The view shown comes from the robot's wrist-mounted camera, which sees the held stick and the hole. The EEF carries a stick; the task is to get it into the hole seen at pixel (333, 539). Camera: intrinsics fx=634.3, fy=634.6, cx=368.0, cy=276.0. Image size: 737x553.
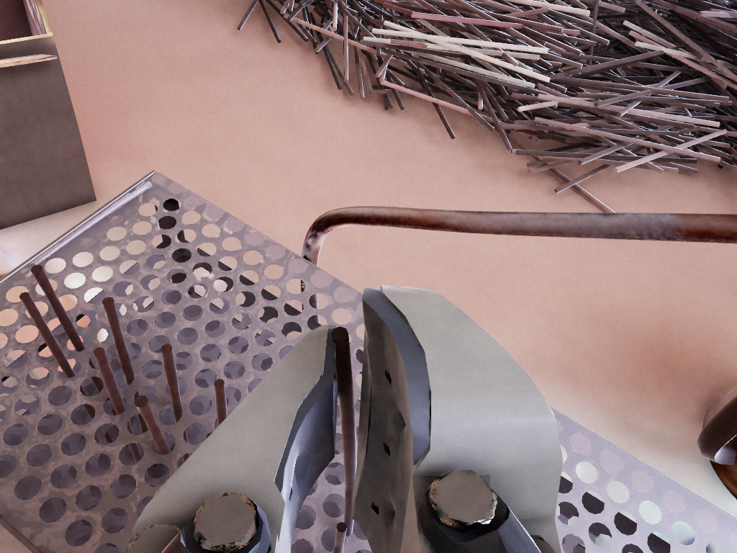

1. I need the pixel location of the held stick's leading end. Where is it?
[347, 531]

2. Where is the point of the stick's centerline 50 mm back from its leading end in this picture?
[345, 474]

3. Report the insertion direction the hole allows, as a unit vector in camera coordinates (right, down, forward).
[-0.10, 0.62, 0.78]

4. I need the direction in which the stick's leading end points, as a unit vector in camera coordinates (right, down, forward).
[-0.01, 0.61, 0.79]

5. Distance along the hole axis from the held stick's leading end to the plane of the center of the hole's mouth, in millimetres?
1 mm

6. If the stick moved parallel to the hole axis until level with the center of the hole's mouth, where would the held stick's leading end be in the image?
[347, 532]

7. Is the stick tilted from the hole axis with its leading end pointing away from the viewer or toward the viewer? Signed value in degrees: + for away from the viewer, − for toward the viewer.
1.4

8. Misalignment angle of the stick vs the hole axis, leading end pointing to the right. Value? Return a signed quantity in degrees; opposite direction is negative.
4.9

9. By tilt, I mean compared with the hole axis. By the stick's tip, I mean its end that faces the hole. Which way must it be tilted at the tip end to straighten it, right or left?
left

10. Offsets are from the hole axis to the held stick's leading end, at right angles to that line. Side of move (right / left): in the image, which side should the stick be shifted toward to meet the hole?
Left

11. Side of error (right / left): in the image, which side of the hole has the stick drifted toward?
Right

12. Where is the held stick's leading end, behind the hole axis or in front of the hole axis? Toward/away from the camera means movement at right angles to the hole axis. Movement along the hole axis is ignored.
Behind

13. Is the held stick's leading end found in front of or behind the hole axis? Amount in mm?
Behind, 3 mm

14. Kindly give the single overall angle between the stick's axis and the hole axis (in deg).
5.1 degrees
